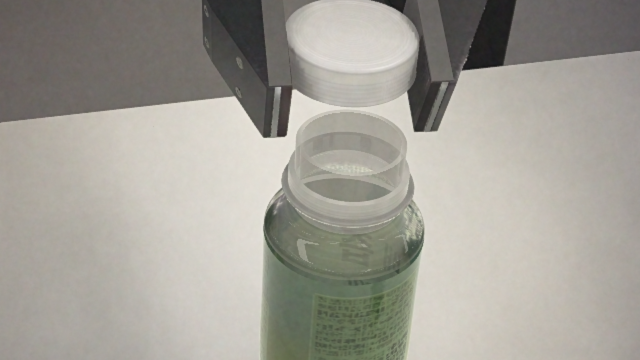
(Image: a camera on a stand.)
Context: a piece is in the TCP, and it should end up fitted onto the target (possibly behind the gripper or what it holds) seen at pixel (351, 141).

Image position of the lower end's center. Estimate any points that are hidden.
(348, 66)
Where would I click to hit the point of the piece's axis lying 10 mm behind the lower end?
(351, 37)
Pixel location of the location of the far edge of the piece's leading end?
(352, 29)
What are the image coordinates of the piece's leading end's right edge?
(416, 72)
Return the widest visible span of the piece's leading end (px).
135
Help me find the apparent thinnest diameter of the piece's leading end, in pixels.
78
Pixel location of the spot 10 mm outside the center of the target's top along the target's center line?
(353, 114)
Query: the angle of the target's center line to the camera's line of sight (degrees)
54.0
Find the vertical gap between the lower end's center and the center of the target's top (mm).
28.5
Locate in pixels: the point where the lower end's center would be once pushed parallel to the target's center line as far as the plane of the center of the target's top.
(342, 145)
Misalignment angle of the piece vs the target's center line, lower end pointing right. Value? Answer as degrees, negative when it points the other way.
-0.4
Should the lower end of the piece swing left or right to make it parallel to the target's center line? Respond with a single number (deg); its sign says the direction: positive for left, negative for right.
-0.4
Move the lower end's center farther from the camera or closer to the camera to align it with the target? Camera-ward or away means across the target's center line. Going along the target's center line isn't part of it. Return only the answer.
Farther
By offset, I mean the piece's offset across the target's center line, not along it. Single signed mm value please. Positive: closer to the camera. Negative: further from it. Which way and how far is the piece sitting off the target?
2.7
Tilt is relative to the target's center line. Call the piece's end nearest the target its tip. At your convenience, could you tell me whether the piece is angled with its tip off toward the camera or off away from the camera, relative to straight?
Away
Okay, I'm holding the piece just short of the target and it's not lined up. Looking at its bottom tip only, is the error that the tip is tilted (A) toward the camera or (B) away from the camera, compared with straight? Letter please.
B
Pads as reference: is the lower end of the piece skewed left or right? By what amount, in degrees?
0.1° right
